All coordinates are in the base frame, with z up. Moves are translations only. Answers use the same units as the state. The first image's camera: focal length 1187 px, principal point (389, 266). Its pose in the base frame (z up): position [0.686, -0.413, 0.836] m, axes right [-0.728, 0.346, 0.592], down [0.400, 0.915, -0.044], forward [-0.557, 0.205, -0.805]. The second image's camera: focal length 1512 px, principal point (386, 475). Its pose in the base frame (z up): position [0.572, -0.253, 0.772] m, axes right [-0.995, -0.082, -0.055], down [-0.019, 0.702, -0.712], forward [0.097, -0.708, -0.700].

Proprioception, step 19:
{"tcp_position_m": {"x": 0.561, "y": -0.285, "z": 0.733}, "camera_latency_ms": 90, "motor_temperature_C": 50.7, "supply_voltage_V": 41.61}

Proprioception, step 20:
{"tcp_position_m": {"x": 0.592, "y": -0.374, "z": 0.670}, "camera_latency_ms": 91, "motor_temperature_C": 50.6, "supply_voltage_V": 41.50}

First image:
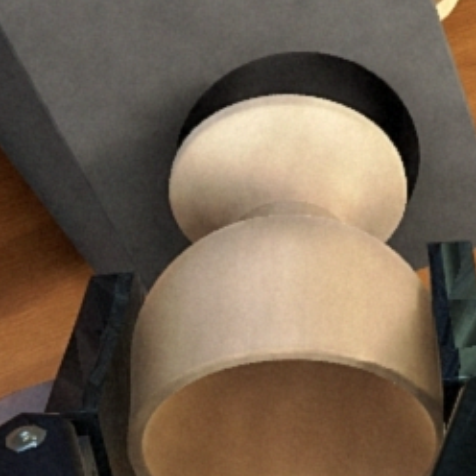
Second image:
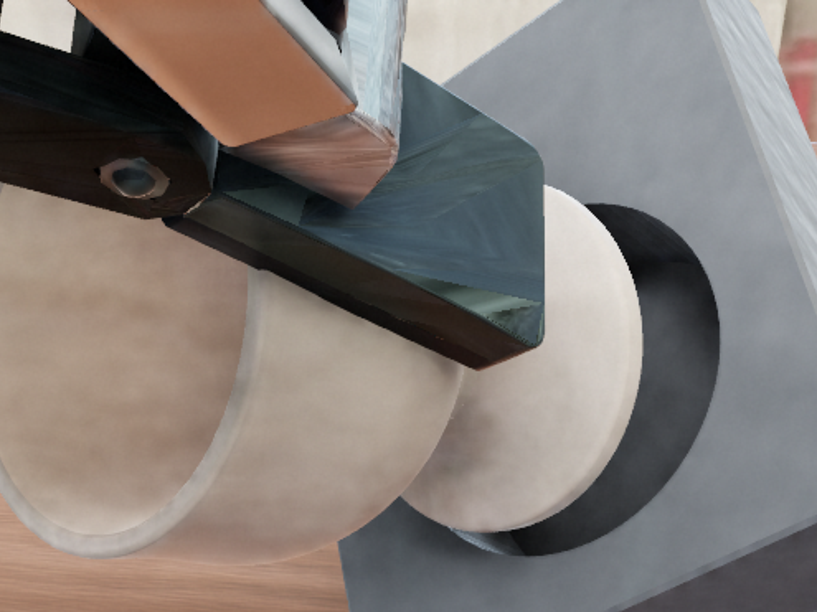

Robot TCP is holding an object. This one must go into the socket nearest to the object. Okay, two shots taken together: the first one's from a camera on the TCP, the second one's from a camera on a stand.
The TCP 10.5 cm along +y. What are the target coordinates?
{"x": 0.592, "y": -0.269, "z": 0.670}
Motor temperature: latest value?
50.6 C
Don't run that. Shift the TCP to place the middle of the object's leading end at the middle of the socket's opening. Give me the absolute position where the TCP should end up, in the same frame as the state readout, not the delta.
{"x": 0.586, "y": -0.375, "z": 0.666}
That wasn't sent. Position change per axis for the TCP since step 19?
{"x": 0.031, "y": -0.089, "z": -0.063}
